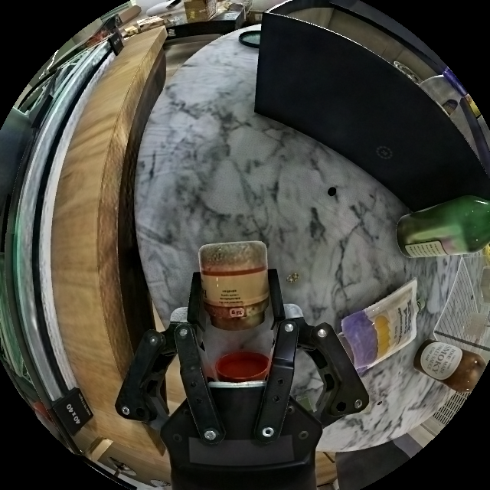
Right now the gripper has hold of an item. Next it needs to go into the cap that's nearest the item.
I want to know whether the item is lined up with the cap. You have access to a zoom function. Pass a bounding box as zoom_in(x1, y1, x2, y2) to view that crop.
zoom_in(60, 170, 290, 400)
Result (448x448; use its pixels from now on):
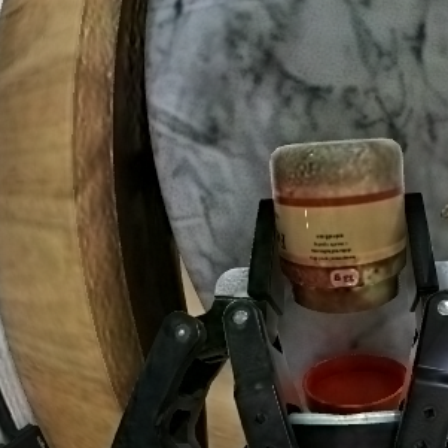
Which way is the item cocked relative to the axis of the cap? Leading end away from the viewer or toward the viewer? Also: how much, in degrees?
away, 6°
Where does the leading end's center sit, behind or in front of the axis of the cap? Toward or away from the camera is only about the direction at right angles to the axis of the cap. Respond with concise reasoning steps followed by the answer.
Leading end at (345, 288), cap at (355, 377)
Gap along the axis ≈ 40.4 mm
Pushed straight in, it lands at (354, 381)
Its miss has a component of 4.2 px toward the viewer
Scale that way ≈ 1.25 px/mm
Offset = 4.2 / 1.25 = 3.4 mm
Answer: in front
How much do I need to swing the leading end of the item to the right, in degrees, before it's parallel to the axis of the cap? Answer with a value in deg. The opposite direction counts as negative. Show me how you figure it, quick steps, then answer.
Leading end at (345, 288)
50 mm back along its center line: (336, 150)
If it were straight, that would be at (335, 151)
The difference has a component of 0.3 px to the right
At about 2.87 px/mm, that's 0.3 / 2.87 = 0.1 mm
Its tail end leans asin(0.1 / 50) = 0° that way
Answer: 0
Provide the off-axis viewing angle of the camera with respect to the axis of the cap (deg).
59°
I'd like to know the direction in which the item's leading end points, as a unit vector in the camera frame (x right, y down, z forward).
[0.06, 1.00, 0.03]
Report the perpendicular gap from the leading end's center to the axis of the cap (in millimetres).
3.5 mm
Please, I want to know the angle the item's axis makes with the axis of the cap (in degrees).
6°
